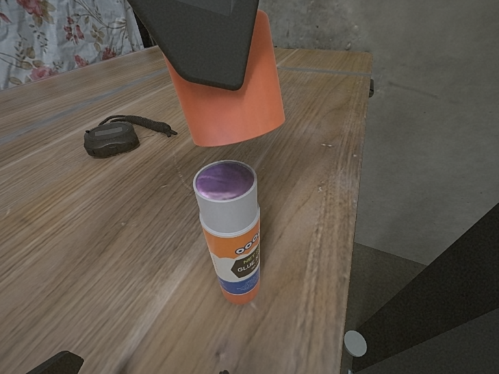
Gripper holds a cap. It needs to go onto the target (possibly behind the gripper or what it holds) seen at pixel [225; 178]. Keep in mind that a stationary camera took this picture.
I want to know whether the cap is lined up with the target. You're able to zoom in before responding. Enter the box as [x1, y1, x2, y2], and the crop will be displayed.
[140, 30, 380, 270]
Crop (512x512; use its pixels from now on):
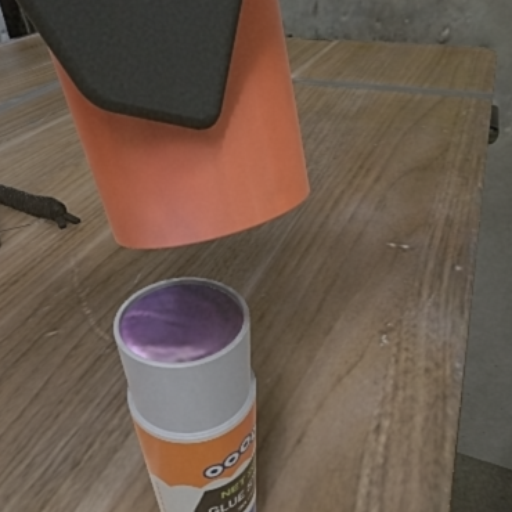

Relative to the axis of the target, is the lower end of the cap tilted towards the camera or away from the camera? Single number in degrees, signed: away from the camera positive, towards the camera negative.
-15

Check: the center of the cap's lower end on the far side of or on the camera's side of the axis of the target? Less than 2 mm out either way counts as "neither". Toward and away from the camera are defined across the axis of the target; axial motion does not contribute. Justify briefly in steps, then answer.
Lower end at (211, 211), target at (181, 316)
Gap along the axis ≈ 23.2 mm
Pushed straight on, it lands at (220, 334)
Its miss has a component of 21.8 px towards the camera
Scale that way ≈ 3.77 px/mm
Offset = 21.8 / 3.77 = 5.8 mm
Final answer: Camera's side

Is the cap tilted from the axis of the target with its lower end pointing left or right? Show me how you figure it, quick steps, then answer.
Lower end at (211, 211)
10 mm back along its center line: (191, 134)
If it were straight, that would be at (205, 136)
The difference has a component of 13.2 px left
At about 8.01 px/mm, that's 13.2 / 8.01 = 1.6 mm
Its top leans asin(1.6 / 10) = 9° that way, so its lower end points right
Final answer: Right
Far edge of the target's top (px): (179, 276)
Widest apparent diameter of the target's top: 138 px
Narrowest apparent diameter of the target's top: 89 px
